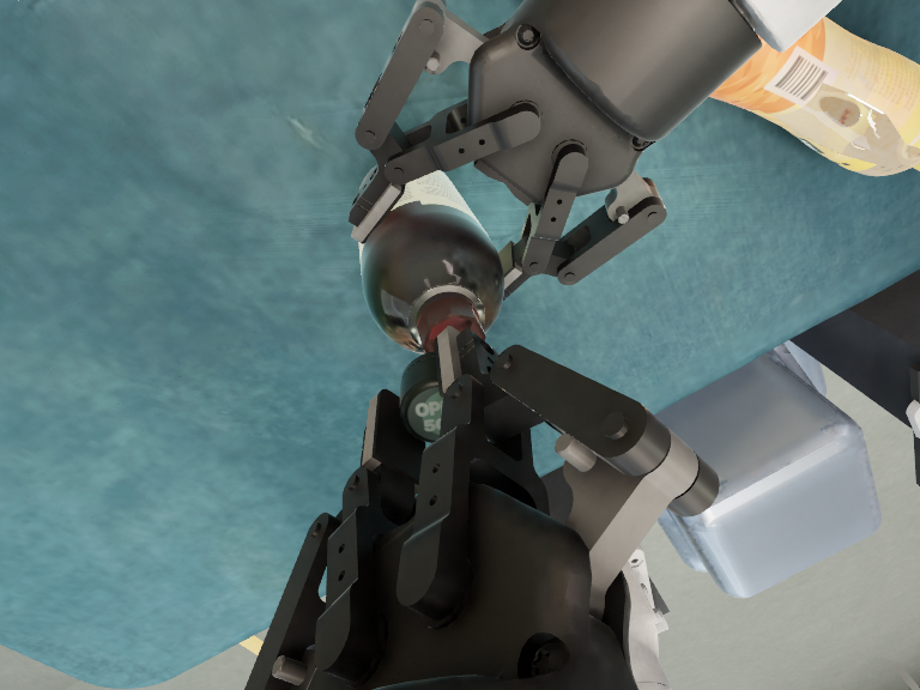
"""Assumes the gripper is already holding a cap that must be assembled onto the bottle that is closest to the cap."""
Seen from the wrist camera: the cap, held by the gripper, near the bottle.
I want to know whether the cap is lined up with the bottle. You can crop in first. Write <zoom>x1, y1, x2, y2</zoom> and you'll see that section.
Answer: <zoom>310, 240, 520, 450</zoom>
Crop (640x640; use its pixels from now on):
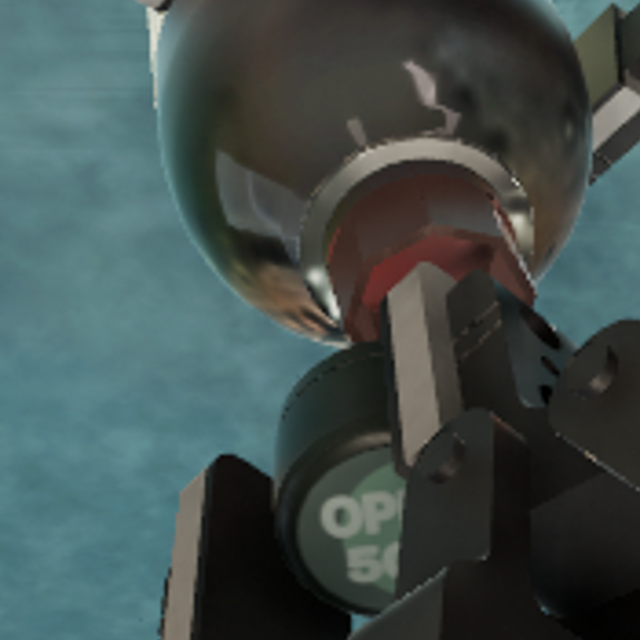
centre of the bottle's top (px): (440, 311)
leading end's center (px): (395, 437)
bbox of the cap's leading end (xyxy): [274, 336, 513, 532]
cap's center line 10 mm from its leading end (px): (399, 485)
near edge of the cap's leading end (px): (364, 339)
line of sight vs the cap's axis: 35°
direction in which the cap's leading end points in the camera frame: [-0.08, -0.51, 0.86]
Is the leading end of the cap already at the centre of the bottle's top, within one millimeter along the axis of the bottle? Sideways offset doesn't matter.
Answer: no
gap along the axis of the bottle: 7.9 mm
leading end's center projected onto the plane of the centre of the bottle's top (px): (385, 402)
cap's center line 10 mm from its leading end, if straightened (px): (407, 484)
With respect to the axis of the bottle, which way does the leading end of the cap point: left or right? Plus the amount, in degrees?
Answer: 6° right
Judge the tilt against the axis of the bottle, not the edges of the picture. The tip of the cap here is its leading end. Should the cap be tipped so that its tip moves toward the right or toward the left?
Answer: Its tip should move toward the left.
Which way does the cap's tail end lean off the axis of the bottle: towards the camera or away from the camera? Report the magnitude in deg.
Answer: 1° towards
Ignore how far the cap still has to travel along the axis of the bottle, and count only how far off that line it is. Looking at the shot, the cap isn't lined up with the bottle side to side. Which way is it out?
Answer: Left
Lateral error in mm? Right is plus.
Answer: -9.9 mm
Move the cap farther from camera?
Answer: No
